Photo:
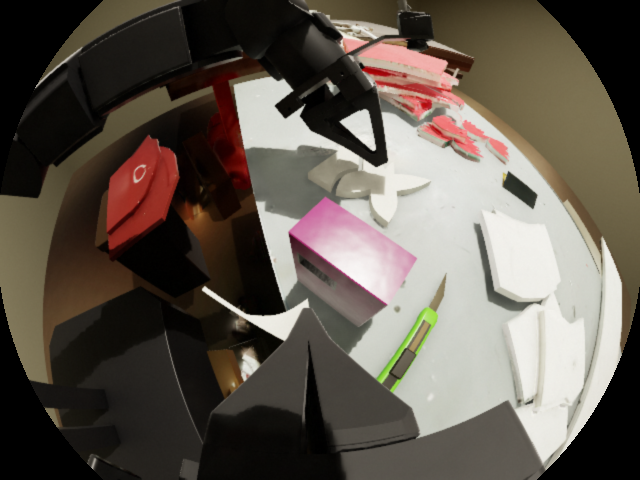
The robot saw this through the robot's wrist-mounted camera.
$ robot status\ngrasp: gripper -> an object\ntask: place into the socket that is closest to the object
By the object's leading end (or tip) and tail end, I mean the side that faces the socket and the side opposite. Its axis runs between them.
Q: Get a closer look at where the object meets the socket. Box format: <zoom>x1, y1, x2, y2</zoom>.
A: <zoom>270, 220, 370, 320</zoom>
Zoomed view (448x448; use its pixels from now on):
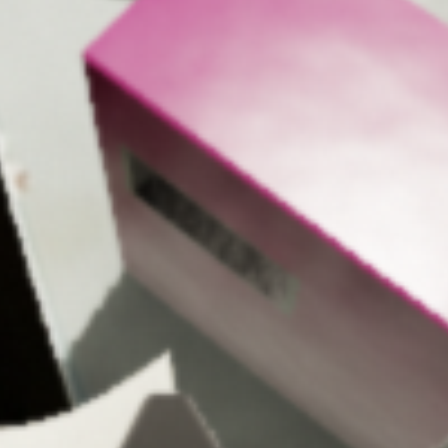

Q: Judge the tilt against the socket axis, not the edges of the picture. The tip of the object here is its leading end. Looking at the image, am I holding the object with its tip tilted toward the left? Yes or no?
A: Yes

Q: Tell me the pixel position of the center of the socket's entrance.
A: (206,232)

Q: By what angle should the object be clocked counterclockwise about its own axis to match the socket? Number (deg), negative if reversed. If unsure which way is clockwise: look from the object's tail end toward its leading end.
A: 2.9

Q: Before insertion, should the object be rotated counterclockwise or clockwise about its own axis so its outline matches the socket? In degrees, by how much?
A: Counterclockwise, 2.9 deg

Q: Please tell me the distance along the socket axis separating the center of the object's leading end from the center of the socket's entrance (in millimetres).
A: 15 mm

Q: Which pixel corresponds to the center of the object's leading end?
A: (169,360)

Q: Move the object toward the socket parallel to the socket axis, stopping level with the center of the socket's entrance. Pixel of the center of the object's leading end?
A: (247,271)

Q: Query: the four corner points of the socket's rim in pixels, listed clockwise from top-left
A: (127,150), (290,276), (282,309), (133,193)

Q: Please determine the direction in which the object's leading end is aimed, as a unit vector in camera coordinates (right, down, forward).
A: [0.43, -0.77, 0.46]

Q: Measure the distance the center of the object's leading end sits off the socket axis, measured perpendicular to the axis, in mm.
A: 7 mm
